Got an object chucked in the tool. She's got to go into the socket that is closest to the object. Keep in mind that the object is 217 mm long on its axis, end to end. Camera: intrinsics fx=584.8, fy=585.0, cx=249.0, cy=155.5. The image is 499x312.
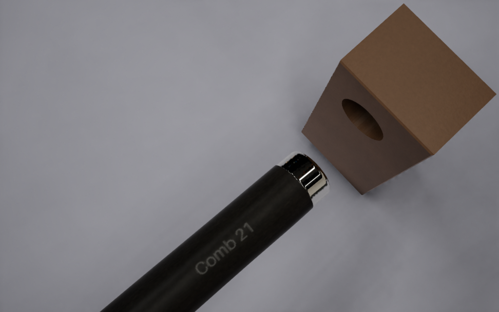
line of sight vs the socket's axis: 70°
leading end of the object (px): (313, 170)
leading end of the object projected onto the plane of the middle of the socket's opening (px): (366, 120)
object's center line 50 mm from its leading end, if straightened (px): (203, 272)
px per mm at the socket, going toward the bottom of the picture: 2.9
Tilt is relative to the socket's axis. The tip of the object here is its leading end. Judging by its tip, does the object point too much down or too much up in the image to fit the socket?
down
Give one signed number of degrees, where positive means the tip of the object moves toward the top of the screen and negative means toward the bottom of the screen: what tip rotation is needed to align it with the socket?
2
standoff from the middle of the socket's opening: 25.9 mm
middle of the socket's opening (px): (362, 119)
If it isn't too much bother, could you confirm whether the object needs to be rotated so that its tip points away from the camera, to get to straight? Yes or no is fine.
No
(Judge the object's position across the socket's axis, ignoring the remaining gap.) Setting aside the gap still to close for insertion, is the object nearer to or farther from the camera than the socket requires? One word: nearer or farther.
nearer
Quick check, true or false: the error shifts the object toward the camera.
True
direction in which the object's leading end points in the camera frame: [0.75, -0.61, 0.28]
